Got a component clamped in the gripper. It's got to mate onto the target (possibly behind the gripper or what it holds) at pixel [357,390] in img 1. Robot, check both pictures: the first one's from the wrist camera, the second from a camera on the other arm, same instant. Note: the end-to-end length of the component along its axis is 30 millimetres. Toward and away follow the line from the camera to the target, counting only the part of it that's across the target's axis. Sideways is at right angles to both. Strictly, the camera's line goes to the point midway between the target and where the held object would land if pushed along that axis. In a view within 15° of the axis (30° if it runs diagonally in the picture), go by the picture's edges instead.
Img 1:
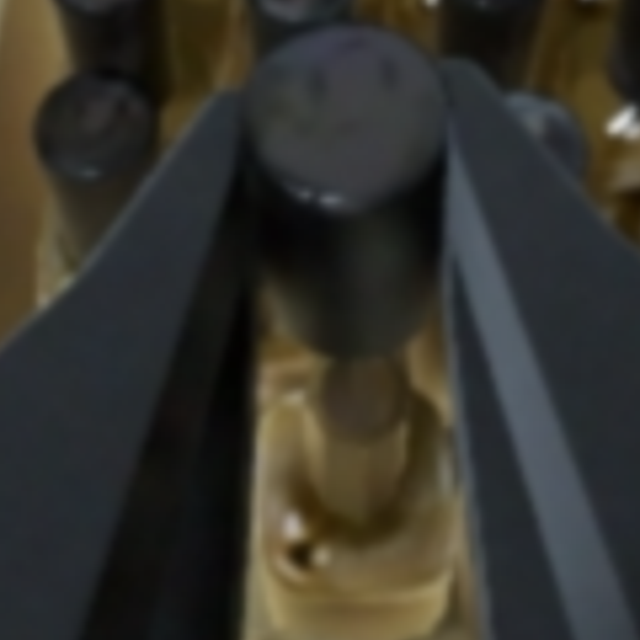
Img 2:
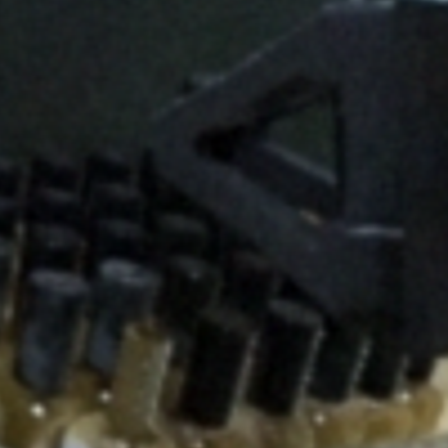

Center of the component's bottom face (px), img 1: (354, 274)
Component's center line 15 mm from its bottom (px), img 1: (349, 197)
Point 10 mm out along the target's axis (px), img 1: (358, 355)
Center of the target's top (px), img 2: (148, 334)
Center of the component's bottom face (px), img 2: (193, 197)
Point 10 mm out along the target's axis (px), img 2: (157, 298)
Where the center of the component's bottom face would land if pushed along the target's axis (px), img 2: (159, 342)
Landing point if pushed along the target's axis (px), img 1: (352, 432)
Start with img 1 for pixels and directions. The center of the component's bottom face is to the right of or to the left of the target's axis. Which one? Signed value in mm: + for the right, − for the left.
-0.5
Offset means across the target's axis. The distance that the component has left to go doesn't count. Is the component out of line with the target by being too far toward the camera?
Yes
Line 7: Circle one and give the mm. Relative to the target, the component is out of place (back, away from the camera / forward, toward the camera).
Forward, toward the camera, 4.4 mm
